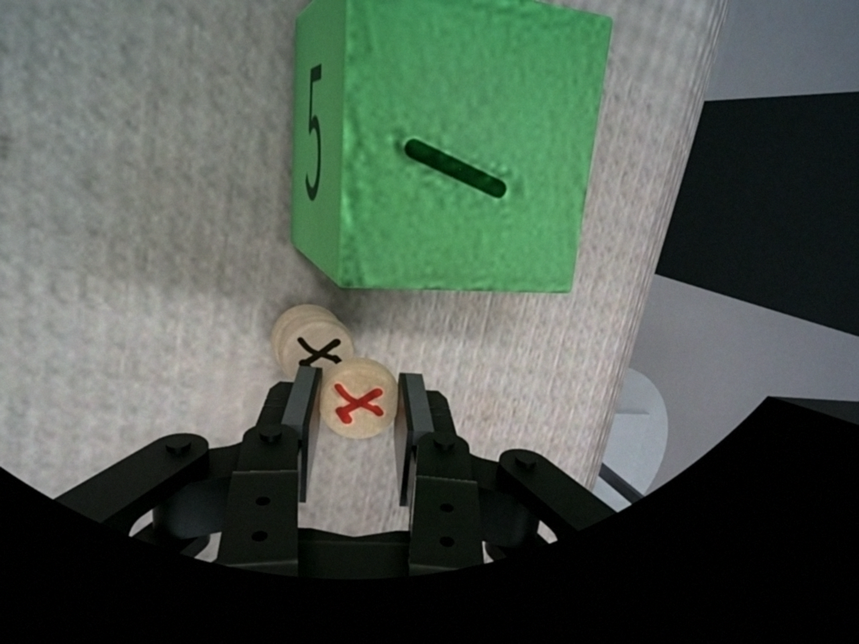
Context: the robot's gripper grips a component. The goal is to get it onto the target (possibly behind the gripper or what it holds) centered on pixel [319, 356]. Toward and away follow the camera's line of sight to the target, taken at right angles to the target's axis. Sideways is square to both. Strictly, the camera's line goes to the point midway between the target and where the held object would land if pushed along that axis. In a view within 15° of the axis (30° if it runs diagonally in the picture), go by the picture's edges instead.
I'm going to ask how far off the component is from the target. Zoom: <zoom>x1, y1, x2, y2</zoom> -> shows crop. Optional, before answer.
<zoom>230, 280, 470, 520</zoom>
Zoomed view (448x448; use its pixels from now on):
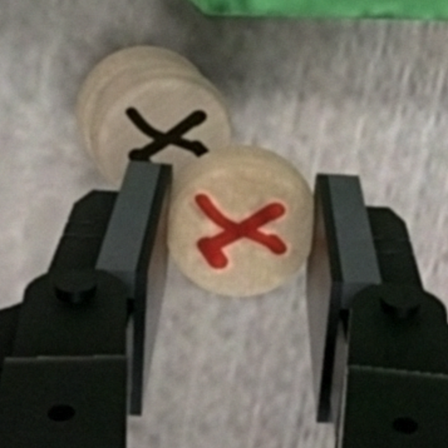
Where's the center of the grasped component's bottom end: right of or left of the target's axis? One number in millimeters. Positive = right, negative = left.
+5.2
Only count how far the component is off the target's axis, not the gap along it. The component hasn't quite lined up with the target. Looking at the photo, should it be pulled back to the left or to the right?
It should be pulled back to the left.
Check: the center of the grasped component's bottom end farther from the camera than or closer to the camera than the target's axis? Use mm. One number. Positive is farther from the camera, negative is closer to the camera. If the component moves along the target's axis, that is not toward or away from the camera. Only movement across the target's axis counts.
+11.1
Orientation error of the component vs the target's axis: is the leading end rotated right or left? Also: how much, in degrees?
Right, 15°
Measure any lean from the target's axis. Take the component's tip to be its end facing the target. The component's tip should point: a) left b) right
a
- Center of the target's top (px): x=167, y=143
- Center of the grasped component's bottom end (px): x=241, y=206
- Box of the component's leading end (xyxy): [170, 141, 312, 269]
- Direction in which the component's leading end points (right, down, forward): [-0.09, -0.33, 0.94]
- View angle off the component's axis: 26°
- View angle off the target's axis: 23°
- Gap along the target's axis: 13.8 mm
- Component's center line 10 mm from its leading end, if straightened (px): x=257, y=231
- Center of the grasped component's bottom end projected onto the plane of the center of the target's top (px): x=222, y=177
